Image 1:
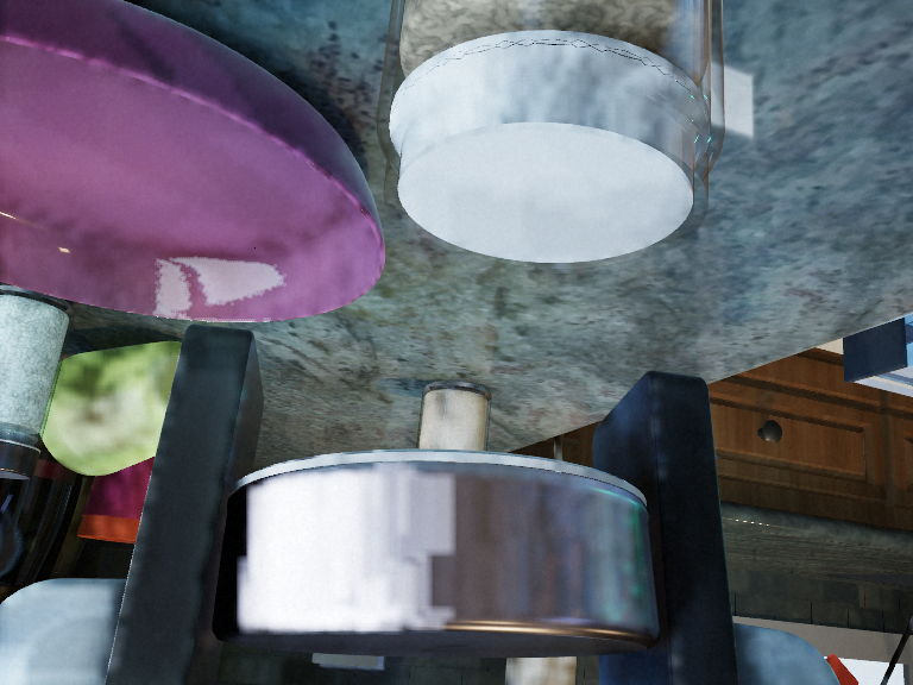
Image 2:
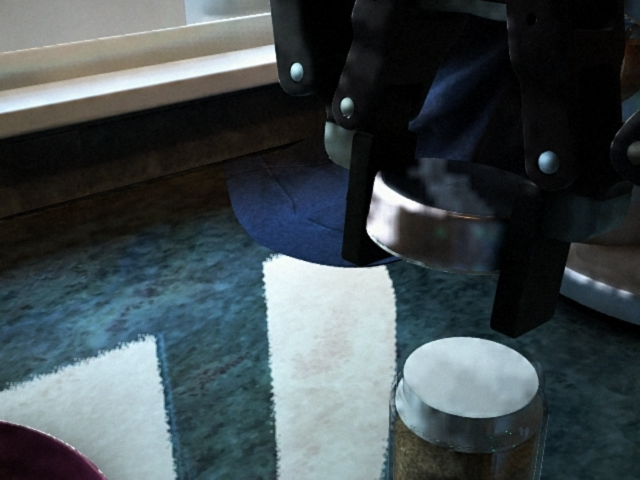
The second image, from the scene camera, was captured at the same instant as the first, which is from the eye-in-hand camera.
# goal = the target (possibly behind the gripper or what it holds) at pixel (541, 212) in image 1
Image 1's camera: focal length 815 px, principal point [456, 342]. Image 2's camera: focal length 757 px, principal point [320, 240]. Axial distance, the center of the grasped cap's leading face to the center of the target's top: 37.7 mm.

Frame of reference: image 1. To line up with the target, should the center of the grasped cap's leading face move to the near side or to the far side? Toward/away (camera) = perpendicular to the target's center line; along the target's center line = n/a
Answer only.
Far side
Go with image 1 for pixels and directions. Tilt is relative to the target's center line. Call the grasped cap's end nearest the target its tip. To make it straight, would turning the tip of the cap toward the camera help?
Yes
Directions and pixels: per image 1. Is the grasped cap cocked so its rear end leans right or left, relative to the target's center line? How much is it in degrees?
Right, 5 degrees
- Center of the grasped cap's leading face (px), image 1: [438, 505]
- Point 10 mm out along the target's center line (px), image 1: [536, 286]
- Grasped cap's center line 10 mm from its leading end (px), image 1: [435, 601]
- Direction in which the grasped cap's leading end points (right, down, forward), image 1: [0.01, -0.92, 0.40]
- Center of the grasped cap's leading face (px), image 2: [450, 237]
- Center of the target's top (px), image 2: [470, 370]
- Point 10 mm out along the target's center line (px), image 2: [472, 340]
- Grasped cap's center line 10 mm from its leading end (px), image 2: [457, 201]
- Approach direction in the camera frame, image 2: [0.03, 0.90, 0.44]
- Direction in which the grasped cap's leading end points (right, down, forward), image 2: [-0.10, 0.91, 0.41]
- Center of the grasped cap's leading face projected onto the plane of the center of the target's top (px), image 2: [444, 356]
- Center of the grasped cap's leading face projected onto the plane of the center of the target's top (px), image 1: [469, 196]
